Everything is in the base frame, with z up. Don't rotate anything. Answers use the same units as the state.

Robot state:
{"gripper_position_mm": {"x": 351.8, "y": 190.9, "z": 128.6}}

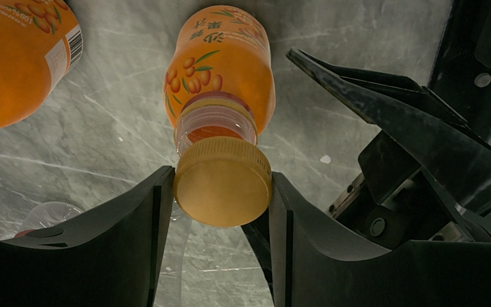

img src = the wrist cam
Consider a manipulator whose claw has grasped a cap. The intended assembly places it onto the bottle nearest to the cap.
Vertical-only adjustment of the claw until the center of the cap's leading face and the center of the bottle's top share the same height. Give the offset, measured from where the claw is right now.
{"x": 0.0, "y": 0.0, "z": -13.7}
